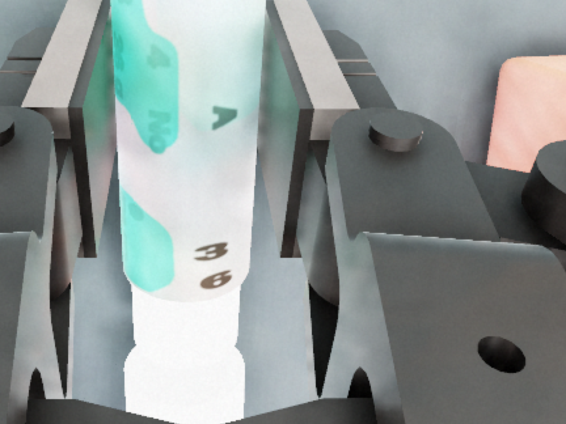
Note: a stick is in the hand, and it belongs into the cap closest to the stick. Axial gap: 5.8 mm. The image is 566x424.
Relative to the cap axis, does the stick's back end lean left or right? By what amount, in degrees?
Right, 1.0°
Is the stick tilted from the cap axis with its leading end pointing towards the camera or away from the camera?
Away
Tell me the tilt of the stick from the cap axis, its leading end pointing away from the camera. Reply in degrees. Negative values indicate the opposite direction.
+7.0
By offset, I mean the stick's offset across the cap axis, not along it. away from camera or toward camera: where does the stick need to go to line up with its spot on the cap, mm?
toward camera, 2.2 mm
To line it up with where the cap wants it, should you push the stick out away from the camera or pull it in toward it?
Pull in
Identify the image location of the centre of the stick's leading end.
[185, 332]
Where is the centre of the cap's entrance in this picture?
[184, 364]
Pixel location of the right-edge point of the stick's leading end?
[237, 332]
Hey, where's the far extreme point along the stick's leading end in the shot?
[185, 299]
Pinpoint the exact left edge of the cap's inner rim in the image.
[131, 365]
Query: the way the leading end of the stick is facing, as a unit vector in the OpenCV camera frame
[-0.01, 0.89, 0.45]
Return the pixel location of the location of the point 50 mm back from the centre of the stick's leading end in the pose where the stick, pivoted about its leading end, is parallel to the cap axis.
[182, 81]
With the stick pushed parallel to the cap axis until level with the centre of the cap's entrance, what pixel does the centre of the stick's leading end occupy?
[186, 357]
